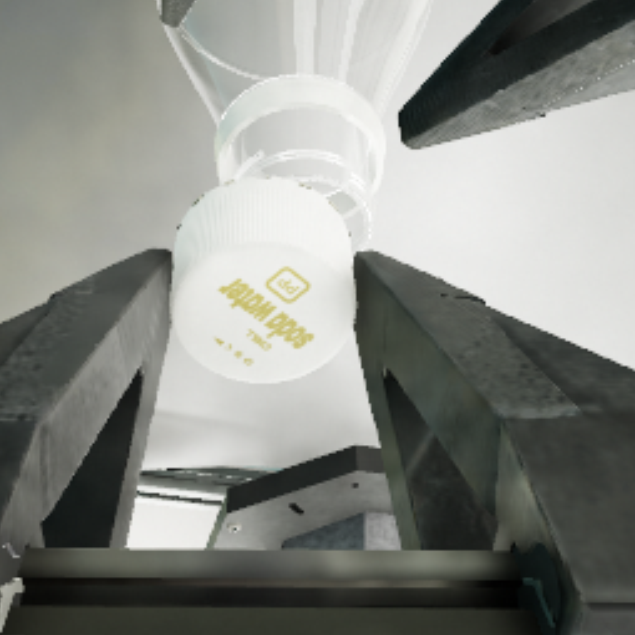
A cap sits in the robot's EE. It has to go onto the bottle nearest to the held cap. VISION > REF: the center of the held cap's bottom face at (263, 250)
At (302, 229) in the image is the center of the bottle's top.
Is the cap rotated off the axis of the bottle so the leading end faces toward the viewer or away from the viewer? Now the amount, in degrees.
Away, 10 deg
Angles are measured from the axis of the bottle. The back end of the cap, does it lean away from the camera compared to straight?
No
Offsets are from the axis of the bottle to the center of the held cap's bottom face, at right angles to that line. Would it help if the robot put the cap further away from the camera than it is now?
No
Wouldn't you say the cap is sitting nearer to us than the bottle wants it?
No
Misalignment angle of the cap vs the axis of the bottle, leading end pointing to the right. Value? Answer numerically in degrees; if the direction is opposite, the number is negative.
-1
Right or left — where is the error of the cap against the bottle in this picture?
Left
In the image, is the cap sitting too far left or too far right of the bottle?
Left
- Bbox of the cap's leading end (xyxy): [174, 174, 351, 319]
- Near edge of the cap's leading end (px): (260, 173)
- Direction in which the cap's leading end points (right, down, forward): [-0.01, -0.60, 0.80]
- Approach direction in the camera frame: [0.00, -0.72, 0.69]
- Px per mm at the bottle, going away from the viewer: 4.2
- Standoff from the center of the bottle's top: 2.6 mm
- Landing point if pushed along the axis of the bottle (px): (263, 240)
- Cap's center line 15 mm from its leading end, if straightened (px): (262, 315)
